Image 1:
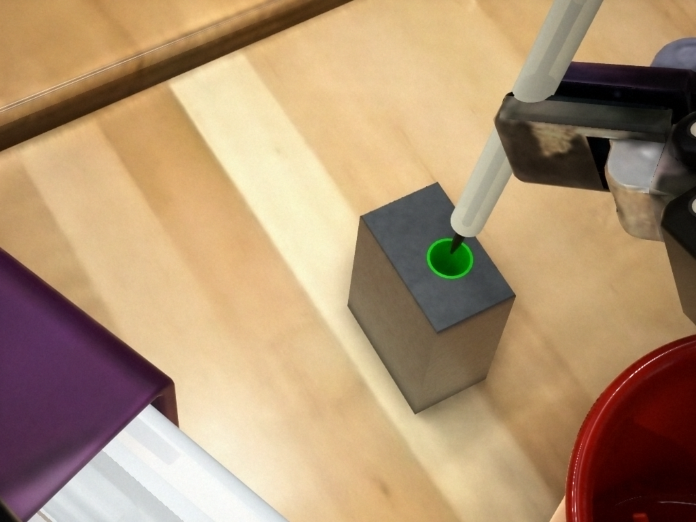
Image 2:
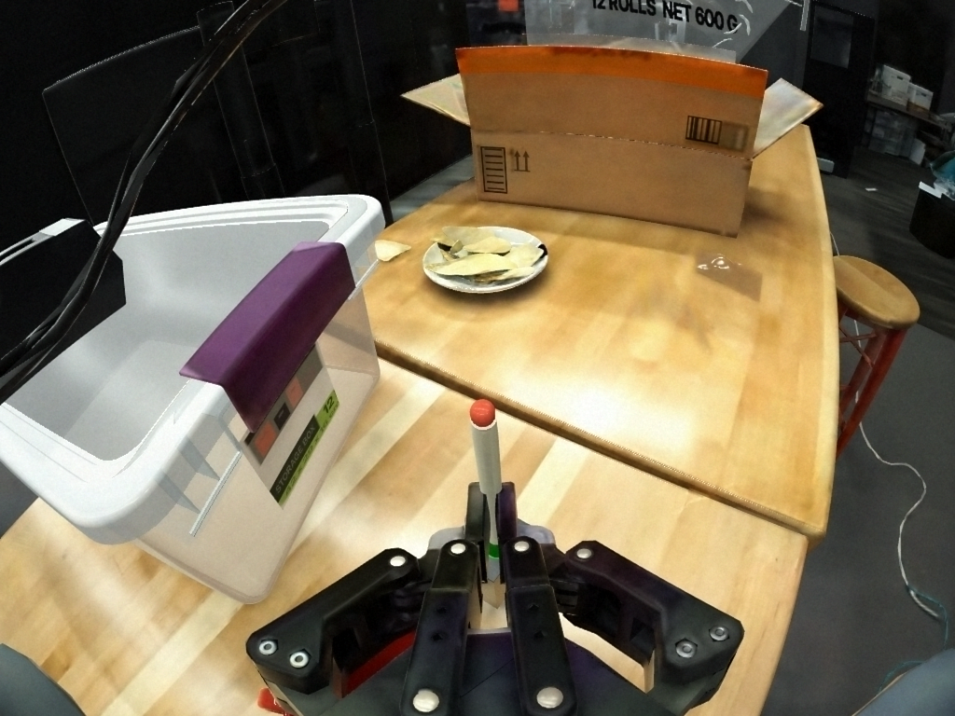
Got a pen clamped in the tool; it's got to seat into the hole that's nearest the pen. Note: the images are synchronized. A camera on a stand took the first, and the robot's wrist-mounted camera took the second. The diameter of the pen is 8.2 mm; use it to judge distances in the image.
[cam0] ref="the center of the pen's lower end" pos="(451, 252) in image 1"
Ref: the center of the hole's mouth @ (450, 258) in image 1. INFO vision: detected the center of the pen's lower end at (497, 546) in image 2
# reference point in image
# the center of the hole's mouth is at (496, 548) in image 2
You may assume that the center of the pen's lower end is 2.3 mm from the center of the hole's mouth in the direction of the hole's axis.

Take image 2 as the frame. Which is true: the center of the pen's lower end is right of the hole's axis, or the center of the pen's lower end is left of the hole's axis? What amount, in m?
0.000 m

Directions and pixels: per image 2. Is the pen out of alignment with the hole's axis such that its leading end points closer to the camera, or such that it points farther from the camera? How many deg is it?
Farther, 6°
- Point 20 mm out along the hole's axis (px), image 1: (460, 216)
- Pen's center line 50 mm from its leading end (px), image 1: (503, 148)
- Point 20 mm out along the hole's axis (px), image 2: (495, 532)
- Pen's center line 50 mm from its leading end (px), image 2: (493, 511)
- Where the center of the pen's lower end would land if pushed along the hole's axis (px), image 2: (497, 548)
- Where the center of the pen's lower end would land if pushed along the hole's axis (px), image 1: (450, 257)
